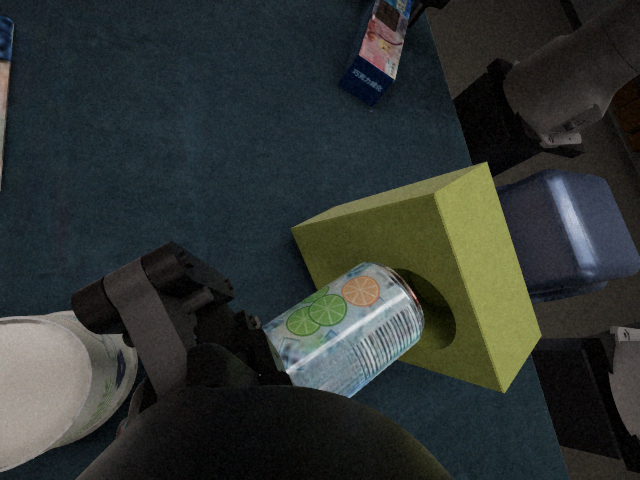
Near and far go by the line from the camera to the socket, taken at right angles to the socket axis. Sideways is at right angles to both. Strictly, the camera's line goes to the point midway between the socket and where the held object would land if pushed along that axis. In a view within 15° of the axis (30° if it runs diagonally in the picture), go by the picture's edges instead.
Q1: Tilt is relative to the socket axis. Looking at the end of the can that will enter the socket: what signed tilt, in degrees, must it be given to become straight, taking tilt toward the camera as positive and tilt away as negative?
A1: -11°

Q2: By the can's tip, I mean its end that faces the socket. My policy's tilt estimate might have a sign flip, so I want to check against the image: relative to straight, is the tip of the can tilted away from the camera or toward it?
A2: The tip is tilted toward the camera.

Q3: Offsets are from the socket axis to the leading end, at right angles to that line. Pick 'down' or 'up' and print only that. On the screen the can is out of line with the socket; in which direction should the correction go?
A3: down
